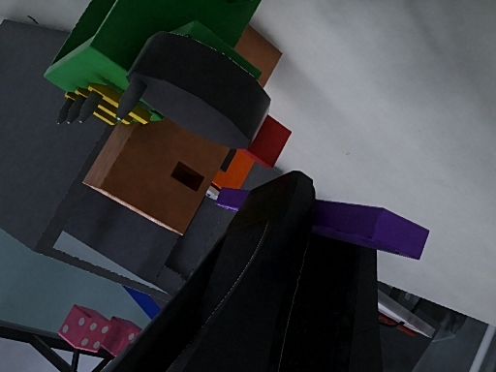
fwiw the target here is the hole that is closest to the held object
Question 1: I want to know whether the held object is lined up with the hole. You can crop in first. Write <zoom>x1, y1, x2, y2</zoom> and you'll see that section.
<zoom>150, 140, 280, 270</zoom>
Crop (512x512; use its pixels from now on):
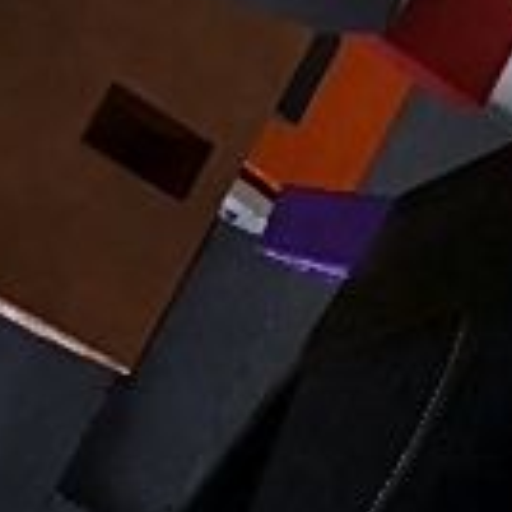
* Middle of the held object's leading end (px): (329, 242)
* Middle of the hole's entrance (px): (148, 142)
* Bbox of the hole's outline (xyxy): [79, 80, 215, 204]
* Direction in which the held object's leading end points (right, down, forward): [-0.39, -0.04, 0.92]
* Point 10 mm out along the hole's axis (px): (190, 151)
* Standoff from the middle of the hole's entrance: 32.4 mm
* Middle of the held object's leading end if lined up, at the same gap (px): (300, 172)
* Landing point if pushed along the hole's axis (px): (175, 203)

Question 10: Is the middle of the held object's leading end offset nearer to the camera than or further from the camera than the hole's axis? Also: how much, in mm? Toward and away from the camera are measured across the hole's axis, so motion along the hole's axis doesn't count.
4.2 mm further

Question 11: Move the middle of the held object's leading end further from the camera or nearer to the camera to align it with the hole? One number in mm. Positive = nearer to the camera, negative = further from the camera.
4.2

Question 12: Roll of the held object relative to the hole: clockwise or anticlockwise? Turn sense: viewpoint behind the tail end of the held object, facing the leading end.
Anticlockwise

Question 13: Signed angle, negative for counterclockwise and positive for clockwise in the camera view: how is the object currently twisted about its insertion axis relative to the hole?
-7°

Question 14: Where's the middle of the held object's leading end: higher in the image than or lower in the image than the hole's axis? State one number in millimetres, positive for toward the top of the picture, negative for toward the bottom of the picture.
-5.2

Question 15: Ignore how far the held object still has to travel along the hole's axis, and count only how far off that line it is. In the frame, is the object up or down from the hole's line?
It's down from the line in the frame.

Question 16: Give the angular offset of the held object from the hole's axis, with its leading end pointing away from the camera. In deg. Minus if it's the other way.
7

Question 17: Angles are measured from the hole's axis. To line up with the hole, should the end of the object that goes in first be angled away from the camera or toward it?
toward
